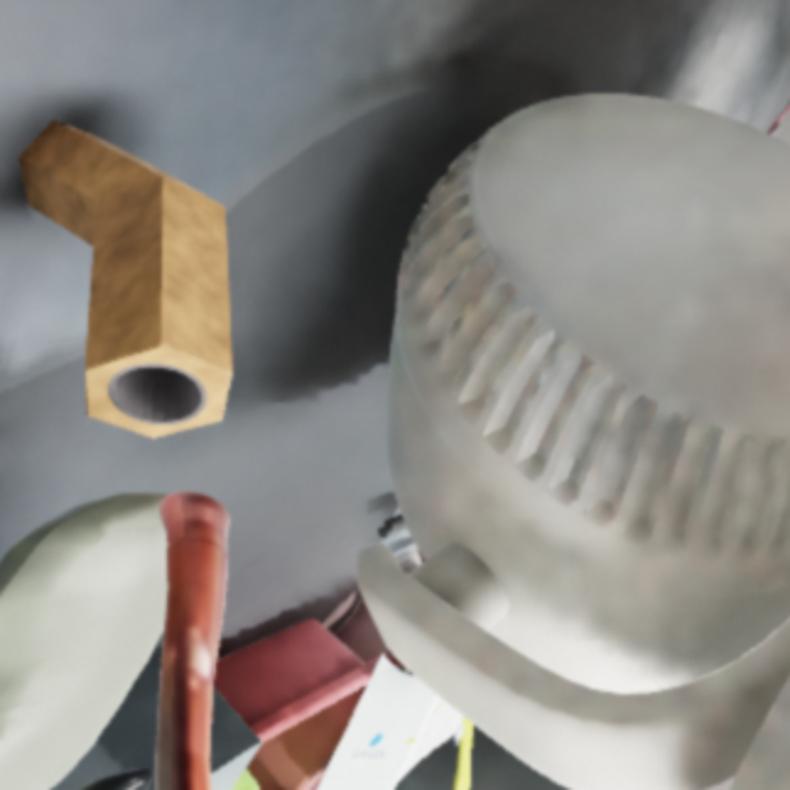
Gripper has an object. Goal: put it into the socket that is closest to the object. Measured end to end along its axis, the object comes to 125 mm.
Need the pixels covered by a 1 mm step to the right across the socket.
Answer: 6.6

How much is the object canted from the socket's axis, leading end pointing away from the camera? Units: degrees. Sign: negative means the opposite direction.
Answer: 0

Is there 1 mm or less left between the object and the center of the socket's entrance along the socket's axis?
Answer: No

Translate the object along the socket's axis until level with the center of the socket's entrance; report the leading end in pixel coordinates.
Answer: (193, 402)

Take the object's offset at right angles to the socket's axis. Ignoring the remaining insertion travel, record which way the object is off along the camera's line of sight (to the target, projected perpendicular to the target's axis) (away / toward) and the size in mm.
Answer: Away, 1.8 mm

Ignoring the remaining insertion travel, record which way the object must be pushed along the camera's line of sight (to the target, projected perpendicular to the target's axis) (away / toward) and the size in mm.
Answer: Toward, 1.8 mm

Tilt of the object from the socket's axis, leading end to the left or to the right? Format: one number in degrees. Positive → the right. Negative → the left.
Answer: 0

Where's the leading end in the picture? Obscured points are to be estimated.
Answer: (193, 505)

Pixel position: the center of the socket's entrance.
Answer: (156, 395)
